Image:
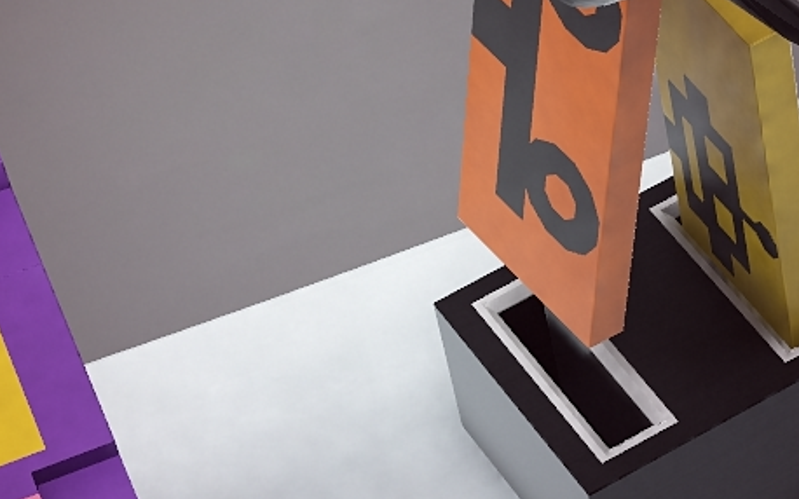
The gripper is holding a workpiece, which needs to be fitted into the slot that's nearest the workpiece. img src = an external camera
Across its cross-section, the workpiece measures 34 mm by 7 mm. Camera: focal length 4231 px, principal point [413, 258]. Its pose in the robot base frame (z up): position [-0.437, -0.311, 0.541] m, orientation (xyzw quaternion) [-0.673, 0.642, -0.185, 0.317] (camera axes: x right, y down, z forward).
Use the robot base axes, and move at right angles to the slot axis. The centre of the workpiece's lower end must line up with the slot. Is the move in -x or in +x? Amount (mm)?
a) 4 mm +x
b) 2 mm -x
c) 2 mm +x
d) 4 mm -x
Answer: c

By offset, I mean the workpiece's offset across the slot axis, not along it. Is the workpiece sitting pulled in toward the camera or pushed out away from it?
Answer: Pulled in toward the camera, 1 mm.

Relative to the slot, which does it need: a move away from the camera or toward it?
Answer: away

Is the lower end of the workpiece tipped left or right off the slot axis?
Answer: Left
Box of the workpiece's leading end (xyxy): [456, 200, 624, 350]
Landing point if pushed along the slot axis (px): [559, 370]
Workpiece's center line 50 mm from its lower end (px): [561, 40]

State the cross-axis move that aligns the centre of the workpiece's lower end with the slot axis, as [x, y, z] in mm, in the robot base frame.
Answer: [1.8, -2.0, 0.0]
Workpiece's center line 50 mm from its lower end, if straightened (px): [492, 48]
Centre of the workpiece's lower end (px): [539, 274]

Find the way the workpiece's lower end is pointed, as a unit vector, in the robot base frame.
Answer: [-0.05, 0.20, -0.98]
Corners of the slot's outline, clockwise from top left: [486, 305], [542, 275], [662, 419], [605, 450]
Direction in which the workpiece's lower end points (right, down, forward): [-0.04, 0.69, 0.72]

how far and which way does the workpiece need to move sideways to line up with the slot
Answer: 2 mm right

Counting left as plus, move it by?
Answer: -2 mm

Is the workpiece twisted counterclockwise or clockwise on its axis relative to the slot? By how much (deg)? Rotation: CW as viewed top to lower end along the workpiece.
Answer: Counterclockwise, 7 degrees
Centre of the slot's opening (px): [572, 361]
